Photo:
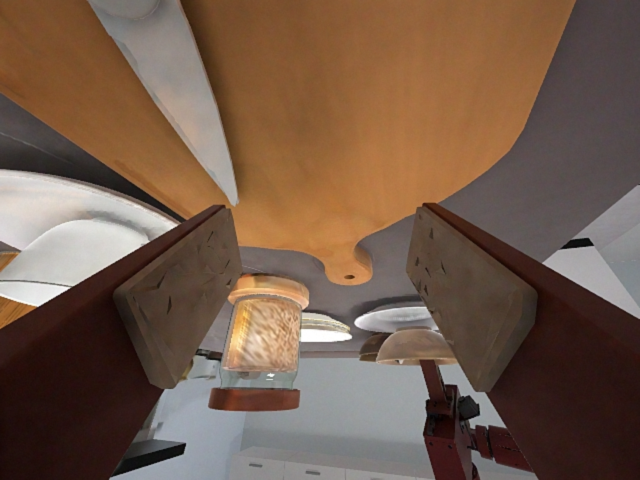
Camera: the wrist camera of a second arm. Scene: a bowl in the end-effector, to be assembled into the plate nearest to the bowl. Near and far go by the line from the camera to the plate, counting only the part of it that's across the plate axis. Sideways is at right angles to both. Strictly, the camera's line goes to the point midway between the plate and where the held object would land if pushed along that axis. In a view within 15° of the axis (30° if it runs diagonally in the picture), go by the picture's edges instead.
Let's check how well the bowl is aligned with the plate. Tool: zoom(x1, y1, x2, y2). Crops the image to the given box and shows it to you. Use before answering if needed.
zoom(260, 180, 510, 430)
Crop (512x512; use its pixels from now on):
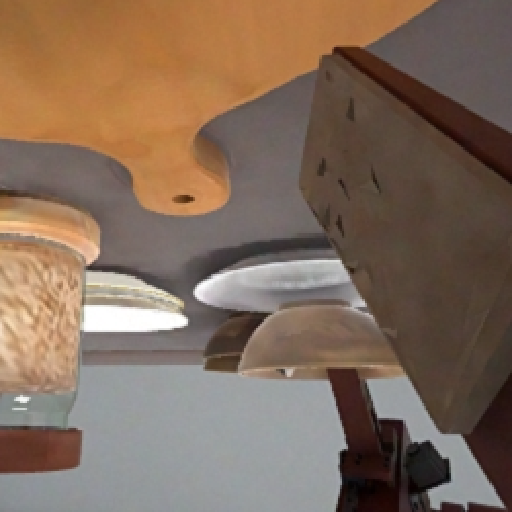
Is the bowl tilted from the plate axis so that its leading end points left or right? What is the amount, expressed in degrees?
0°
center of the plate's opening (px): (303, 292)
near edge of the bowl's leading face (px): (312, 298)
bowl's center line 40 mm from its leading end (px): (324, 361)
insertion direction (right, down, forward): [0.02, -0.84, 0.54]
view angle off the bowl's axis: 80°
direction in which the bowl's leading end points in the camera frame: [0.02, -0.84, 0.54]
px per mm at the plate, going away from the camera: 0.3
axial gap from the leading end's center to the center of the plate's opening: 8 mm
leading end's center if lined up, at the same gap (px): (305, 303)
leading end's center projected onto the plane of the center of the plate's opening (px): (311, 295)
